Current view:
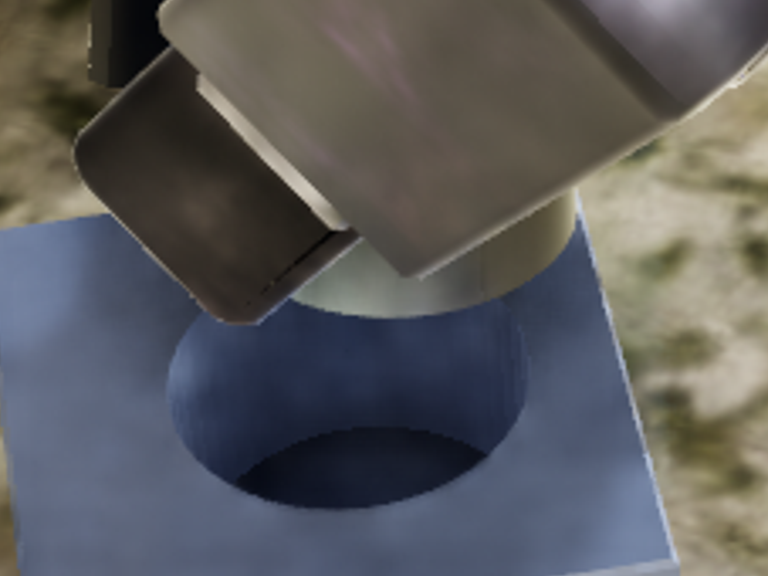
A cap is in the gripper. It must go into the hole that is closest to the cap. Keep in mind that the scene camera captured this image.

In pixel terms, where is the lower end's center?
(399, 211)

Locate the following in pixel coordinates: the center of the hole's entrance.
(348, 376)

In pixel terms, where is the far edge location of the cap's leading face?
(386, 112)

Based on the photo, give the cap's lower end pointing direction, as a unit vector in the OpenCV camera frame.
[0.02, 0.77, 0.64]

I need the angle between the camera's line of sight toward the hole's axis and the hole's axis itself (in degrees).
45

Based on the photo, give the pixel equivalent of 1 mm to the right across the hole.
11.6

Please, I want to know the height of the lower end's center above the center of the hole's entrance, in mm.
7.7

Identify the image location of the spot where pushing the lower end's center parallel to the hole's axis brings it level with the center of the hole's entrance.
(405, 275)

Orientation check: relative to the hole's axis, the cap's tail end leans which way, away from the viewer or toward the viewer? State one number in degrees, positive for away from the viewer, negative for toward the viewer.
7

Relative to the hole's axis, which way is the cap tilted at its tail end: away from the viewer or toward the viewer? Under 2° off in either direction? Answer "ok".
away

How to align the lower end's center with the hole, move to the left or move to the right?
left

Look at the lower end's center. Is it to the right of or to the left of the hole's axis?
right

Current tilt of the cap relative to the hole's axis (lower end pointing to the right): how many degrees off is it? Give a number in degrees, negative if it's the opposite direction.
-3

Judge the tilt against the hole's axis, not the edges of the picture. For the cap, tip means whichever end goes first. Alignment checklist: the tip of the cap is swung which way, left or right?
left

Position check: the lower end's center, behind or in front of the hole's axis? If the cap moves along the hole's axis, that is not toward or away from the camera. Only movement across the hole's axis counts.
behind

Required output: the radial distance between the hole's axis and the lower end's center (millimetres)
13.1
